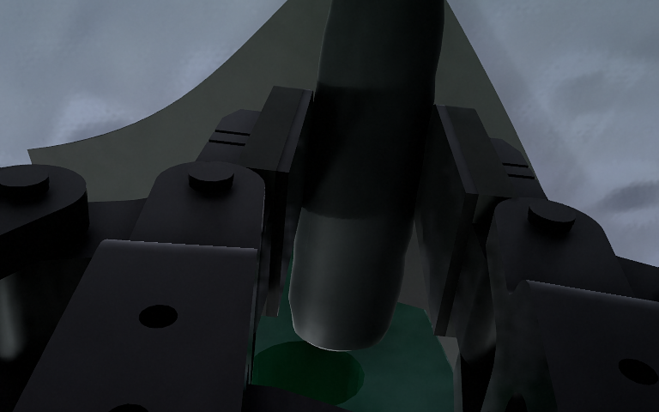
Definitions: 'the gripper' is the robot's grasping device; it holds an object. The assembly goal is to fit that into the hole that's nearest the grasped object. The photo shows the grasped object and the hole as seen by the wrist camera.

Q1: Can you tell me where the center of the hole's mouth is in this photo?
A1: (305,373)
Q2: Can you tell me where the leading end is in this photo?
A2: (335,340)
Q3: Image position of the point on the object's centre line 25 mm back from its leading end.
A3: (353,236)
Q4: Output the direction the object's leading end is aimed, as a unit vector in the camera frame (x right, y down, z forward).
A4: [-0.13, 0.89, 0.43]
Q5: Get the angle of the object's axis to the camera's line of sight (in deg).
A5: 53
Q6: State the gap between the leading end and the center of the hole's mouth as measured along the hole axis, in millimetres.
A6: 10.7
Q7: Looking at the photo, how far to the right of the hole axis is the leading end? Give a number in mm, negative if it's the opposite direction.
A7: 5.8
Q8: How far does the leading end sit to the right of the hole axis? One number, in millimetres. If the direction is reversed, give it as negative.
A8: 5.8
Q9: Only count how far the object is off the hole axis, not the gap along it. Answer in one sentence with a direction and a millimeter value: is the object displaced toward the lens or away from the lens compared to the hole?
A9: It is displaced 0.9 mm toward the lens.
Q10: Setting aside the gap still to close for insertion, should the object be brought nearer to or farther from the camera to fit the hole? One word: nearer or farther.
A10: farther
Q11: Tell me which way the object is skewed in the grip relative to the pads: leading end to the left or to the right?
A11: Left
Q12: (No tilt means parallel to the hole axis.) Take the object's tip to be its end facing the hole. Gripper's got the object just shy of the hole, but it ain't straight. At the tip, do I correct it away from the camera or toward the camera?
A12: Away
